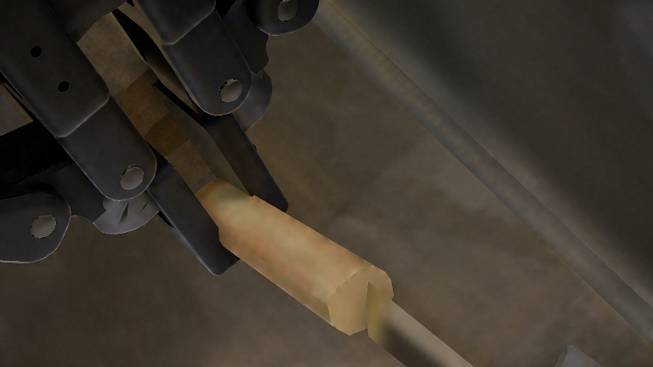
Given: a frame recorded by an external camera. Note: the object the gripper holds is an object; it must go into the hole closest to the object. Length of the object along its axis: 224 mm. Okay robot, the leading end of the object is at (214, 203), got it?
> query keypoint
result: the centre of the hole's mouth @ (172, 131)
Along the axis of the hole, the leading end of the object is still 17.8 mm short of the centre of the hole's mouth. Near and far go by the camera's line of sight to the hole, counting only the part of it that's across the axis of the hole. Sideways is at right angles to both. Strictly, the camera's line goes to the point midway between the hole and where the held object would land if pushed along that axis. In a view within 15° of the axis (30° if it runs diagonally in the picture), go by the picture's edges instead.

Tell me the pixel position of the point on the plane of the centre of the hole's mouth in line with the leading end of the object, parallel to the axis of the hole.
(169, 159)
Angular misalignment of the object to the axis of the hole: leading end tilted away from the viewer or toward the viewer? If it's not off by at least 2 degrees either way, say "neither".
Away
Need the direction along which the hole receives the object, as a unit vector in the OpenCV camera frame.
[-0.64, -0.57, 0.51]
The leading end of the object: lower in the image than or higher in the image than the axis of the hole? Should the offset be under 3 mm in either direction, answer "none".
Lower
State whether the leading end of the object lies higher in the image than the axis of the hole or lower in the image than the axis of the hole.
Lower
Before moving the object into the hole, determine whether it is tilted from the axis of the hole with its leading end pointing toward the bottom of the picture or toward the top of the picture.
Down
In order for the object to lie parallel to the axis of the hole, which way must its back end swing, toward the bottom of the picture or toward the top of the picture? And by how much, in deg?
4 degrees down
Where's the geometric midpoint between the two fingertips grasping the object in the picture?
(229, 219)
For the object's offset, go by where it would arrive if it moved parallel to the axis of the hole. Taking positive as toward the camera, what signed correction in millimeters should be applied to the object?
+7 mm
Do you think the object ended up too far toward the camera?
No
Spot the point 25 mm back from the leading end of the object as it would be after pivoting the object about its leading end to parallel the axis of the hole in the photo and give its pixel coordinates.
(282, 271)
